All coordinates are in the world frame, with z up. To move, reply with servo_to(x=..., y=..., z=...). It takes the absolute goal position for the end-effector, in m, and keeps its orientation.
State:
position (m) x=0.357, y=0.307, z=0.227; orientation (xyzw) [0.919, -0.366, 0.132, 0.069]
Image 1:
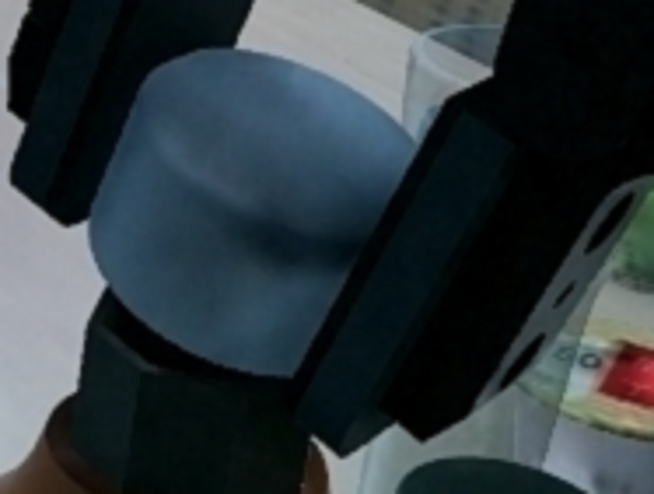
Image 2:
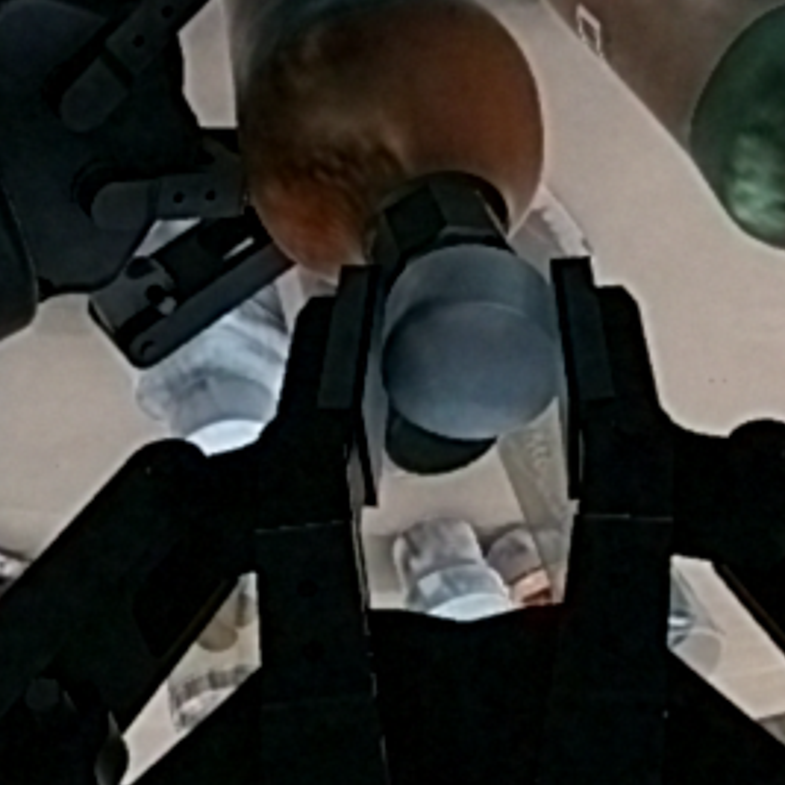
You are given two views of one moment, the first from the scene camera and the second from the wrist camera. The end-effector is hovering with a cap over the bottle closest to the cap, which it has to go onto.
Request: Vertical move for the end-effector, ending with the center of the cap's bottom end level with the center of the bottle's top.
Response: servo_to(x=0.357, y=0.307, z=0.223)
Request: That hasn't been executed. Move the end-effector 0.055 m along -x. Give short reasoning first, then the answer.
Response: Now at x=0.357, y=0.307, z=0.227
Move by x=-0.055, y=0.000, z=0.000
x: 0.357 - 0.055 = 0.302
y: 0.307 + 0.000 = 0.307
z: 0.227 + 0.000 = 0.227
So: servo_to(x=0.302, y=0.307, z=0.227)
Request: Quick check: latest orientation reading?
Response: [0.919, -0.366, 0.132, 0.069]
